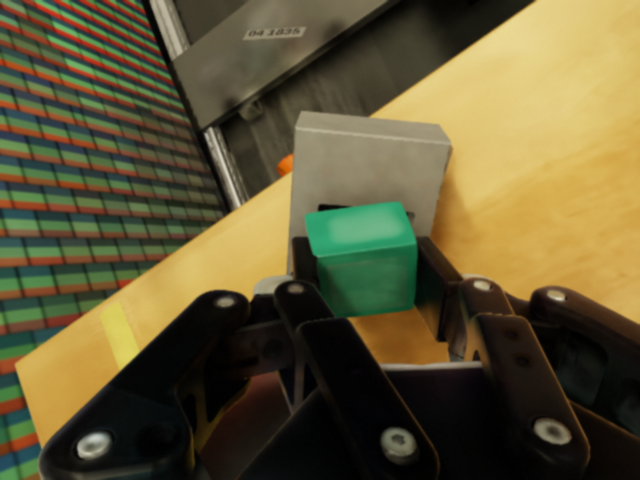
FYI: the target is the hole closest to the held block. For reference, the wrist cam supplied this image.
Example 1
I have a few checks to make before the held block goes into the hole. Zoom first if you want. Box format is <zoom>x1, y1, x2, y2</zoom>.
<zoom>260, 110, 470, 320</zoom>
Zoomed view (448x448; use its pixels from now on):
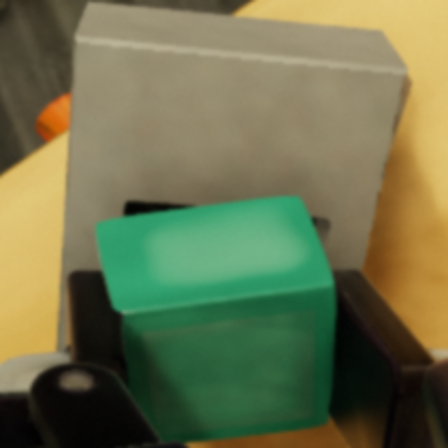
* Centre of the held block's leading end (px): (201, 278)
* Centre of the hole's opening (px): (215, 293)
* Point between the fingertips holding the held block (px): (211, 318)
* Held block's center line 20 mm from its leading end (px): (217, 359)
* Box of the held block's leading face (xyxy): [92, 191, 301, 355]
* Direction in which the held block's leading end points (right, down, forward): [-0.07, -0.66, 0.75]
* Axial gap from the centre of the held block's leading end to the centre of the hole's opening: 13.9 mm
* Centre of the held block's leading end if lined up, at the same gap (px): (217, 330)
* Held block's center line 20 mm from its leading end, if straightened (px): (203, 337)
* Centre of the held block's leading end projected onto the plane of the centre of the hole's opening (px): (200, 244)
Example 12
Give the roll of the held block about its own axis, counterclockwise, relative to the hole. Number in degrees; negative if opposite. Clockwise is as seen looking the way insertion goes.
10
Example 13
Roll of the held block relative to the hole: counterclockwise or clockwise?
Counterclockwise
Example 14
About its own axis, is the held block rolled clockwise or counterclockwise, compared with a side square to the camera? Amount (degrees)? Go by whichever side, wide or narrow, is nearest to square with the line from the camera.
Clockwise, 6°
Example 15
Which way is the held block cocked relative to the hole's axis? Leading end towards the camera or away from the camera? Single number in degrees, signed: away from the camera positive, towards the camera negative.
-13
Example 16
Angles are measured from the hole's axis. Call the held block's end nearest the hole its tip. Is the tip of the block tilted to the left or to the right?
The tip is tilted to the left.
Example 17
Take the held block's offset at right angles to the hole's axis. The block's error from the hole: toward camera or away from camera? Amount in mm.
Toward camera, 10.9 mm.
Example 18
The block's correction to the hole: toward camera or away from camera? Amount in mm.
Away from camera, 10.9 mm.
